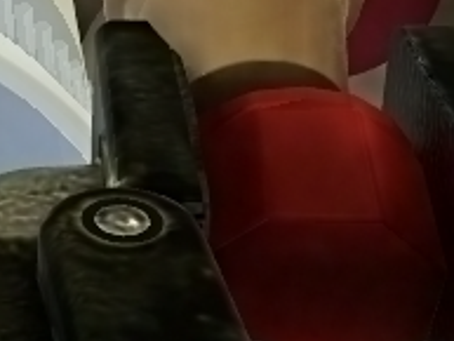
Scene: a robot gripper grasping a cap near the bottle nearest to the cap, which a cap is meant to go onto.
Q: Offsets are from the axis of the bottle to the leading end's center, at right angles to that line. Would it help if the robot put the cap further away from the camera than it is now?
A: No
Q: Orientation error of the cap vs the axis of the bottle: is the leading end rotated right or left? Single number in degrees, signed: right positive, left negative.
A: 1
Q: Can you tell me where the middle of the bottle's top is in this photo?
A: (255, 129)
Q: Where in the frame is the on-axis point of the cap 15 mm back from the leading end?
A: (307, 308)
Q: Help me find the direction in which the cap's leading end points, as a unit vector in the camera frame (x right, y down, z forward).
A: [-0.02, -0.65, 0.76]
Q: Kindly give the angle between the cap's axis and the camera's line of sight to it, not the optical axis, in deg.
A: 49°
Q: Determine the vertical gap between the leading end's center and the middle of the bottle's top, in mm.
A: 2 mm
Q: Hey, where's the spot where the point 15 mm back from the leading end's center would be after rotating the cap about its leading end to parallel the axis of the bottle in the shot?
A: (308, 305)
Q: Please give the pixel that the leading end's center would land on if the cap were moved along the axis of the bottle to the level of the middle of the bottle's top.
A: (283, 161)
